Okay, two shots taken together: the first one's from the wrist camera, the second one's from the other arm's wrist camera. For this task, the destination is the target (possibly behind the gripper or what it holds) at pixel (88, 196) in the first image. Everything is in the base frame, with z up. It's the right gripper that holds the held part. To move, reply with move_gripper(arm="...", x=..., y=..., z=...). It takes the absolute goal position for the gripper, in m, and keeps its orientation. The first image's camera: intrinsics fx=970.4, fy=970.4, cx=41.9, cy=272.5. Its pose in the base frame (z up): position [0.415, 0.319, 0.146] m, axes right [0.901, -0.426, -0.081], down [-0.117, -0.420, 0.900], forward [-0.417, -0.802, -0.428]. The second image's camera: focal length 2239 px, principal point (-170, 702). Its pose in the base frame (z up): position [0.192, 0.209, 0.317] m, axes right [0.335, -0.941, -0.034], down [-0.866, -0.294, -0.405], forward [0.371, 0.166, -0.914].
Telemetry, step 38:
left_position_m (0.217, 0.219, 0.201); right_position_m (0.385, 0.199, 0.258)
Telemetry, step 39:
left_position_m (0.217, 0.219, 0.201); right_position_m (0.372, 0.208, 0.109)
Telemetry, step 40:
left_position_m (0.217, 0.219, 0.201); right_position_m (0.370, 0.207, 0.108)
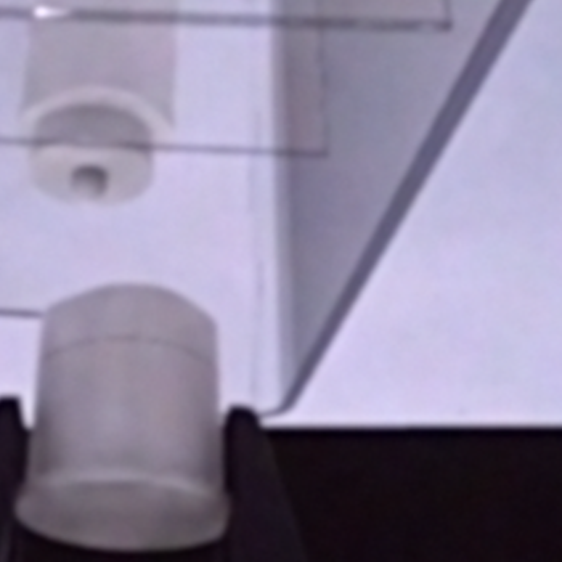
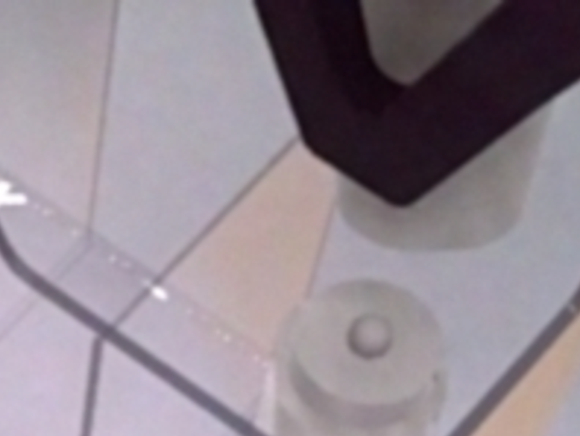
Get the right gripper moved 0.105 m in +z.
move_gripper(arm="right", x=0.370, y=0.207, z=0.213)
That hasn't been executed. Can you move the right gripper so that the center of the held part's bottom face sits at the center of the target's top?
move_gripper(arm="right", x=0.363, y=0.208, z=0.086)
